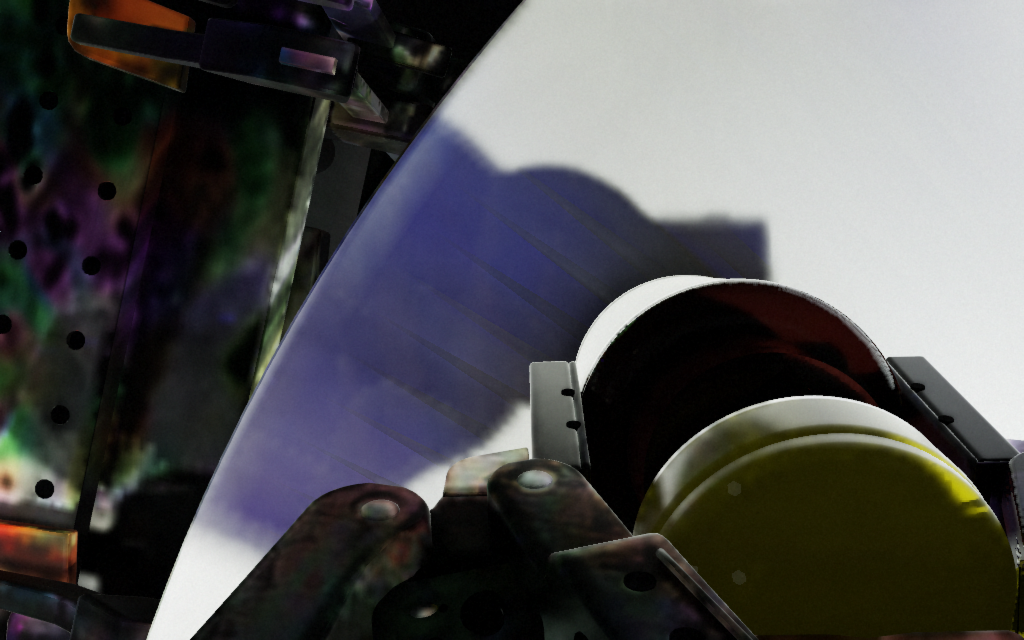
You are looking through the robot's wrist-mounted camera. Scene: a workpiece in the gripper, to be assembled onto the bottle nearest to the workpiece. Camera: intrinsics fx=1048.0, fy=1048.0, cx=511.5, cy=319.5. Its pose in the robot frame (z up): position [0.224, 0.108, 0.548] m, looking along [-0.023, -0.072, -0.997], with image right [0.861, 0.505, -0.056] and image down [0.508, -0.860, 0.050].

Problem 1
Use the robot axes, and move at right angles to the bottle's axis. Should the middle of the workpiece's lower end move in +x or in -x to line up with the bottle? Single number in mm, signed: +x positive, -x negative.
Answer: -4.7
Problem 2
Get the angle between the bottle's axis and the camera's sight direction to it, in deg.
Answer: 15.5°
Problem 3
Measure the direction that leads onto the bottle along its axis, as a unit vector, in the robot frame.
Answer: [0.00, 0.00, -1.00]
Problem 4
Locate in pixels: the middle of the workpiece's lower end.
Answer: (797, 549)
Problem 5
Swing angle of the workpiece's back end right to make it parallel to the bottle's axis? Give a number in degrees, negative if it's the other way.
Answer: -3.0
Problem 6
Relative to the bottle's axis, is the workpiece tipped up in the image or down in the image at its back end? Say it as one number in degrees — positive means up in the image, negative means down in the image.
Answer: -15.8
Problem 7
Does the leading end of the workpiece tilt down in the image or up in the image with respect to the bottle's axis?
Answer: up
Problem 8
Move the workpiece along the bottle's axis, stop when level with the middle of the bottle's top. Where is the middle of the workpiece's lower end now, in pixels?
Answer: (783, 531)
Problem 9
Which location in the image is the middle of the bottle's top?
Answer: (771, 479)
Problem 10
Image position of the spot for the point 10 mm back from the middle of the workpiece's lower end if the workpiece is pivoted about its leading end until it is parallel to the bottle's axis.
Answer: (817, 574)
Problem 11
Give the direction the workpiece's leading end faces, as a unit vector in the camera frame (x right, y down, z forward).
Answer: [0.00, -0.32, 0.95]
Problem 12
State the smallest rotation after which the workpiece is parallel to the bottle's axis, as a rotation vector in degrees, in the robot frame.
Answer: [-12, -11, 0]
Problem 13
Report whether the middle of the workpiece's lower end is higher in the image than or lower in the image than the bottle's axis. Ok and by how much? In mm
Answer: lower, 6.6 mm
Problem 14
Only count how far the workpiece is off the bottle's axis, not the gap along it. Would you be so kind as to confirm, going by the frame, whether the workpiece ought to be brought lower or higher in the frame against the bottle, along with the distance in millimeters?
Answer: Higher, 6.6 mm
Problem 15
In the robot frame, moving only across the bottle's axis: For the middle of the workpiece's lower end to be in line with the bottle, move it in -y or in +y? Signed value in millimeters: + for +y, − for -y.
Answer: 4.9
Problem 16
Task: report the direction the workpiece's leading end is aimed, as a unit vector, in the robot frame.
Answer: [-0.18, 0.21, -0.96]
